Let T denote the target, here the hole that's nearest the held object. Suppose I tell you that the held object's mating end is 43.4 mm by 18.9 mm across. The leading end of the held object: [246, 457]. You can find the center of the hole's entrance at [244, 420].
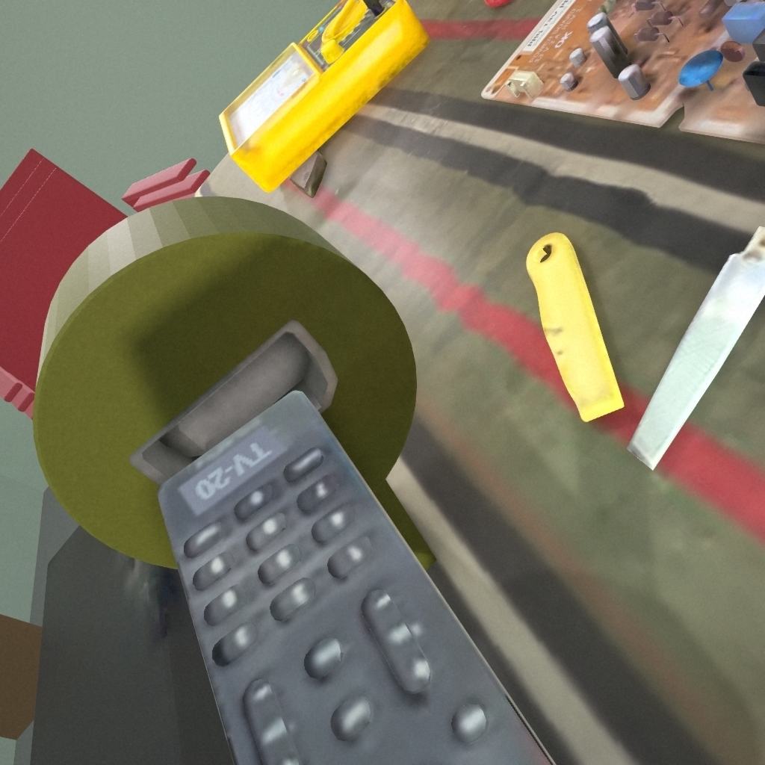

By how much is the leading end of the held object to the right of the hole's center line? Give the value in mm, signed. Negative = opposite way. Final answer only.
-2.9
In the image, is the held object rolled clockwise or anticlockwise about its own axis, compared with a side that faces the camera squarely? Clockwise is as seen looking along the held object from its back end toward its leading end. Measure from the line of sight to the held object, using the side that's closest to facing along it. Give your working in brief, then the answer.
Across its leading end, its midline runs from [176, 507] to [315, 408]
Square to the camera, that would run from [166, 495] to [322, 421]
So it's rolled about 14° anticlockwise
So: Anticlockwise
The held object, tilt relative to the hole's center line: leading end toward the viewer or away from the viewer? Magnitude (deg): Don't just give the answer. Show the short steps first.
Leading end at [246, 457]
50 mm back along its center line: [319, 611]
If it were straight, that would be at [298, 593]
The difference has a component of 28.9 px away from the viewer
At about 3.64 px/mm, that's 28.9 / 3.64 = 7.9 mm
Its back end leans asin(7.9 / 50) = 9° that way, so its leading end points toward the viewer
So: Toward, 9°
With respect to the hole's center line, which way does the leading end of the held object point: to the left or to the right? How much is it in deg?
Left, 3°
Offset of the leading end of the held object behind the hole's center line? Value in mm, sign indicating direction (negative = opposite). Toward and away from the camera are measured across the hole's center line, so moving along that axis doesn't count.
7.7
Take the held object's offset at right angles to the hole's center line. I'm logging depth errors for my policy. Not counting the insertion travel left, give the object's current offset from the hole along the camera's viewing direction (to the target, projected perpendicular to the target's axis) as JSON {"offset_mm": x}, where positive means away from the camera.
{"offset_mm": 7.7}
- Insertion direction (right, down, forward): [-0.36, -0.43, 0.83]
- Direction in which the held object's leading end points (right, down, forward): [-0.44, -0.53, 0.72]
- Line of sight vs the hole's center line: 31°
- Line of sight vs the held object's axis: 43°
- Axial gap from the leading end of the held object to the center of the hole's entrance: 4.4 mm
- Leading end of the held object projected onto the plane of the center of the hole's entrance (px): [243, 448]
